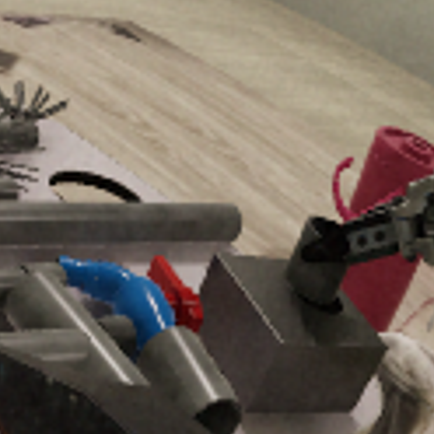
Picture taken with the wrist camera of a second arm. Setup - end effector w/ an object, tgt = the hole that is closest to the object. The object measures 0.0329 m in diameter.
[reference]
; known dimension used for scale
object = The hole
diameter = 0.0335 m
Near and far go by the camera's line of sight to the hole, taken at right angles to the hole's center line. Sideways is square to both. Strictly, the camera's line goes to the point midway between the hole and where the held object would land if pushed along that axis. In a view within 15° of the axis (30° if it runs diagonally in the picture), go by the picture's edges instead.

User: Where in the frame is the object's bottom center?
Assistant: (309, 284)
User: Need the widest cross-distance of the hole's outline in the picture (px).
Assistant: 58 px
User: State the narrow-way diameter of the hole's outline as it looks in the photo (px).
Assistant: 24 px
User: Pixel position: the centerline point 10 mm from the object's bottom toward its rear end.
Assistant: (316, 269)
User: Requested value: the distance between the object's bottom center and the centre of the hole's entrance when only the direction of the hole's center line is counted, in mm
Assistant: 2.7 mm
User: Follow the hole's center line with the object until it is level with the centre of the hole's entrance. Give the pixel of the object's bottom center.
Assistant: (307, 289)
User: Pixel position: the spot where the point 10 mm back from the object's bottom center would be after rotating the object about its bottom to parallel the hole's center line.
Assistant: (316, 269)
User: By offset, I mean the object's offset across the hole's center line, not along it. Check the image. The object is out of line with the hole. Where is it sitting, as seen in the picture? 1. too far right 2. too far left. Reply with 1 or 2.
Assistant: 2
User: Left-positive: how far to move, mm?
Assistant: -6.9 mm
